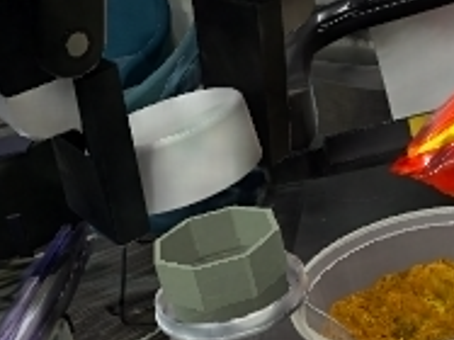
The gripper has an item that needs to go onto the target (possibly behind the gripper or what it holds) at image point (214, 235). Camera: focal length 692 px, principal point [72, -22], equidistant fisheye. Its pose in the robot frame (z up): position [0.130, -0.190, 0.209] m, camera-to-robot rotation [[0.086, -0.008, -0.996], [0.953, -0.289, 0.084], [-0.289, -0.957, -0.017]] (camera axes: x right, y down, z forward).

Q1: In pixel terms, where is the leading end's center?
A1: [183, 177]
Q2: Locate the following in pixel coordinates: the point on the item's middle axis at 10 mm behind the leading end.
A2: [167, 134]
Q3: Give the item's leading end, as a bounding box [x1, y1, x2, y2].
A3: [105, 142, 262, 217]
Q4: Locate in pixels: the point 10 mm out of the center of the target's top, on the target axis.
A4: [203, 194]
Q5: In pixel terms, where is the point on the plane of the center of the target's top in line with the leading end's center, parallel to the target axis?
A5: [201, 241]
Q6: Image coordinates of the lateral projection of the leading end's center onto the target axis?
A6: [197, 171]
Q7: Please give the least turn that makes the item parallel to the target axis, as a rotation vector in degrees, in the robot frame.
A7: [-4, 2, 0]
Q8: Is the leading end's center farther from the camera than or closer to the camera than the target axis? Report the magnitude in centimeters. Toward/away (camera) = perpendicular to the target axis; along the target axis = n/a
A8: 0.1 cm closer
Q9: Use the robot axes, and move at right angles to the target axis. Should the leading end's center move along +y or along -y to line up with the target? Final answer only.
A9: +y
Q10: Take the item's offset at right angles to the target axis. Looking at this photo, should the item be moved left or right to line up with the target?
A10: It should be moved right.
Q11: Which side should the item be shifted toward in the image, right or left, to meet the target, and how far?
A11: Right, 3 mm
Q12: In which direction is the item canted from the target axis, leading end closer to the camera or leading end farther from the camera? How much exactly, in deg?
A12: 1.4 deg closer
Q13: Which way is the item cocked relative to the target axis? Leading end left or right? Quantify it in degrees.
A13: 4.1 deg right
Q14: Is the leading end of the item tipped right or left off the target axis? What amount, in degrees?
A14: 4.1 deg right
